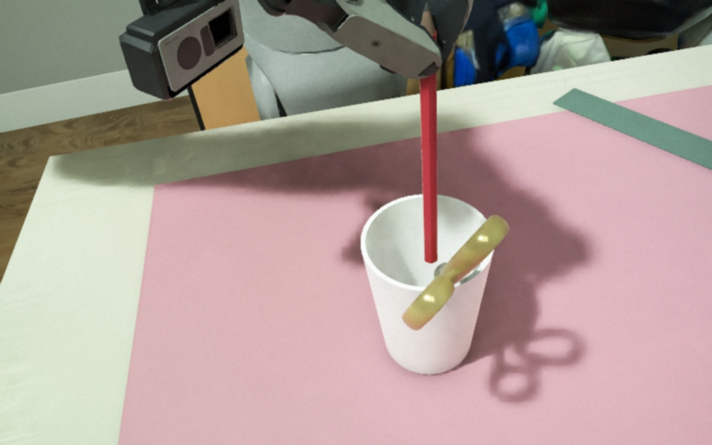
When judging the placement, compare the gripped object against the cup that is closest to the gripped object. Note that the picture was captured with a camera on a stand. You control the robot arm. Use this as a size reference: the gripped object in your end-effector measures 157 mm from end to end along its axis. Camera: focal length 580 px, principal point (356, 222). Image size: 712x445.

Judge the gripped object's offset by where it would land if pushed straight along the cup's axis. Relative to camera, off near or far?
Near

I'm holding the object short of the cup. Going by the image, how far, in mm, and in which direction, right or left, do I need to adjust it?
2 mm, left

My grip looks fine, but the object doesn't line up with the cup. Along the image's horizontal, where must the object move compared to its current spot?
To the left of it.

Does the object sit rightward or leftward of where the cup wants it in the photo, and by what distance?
Rightward, 2 mm
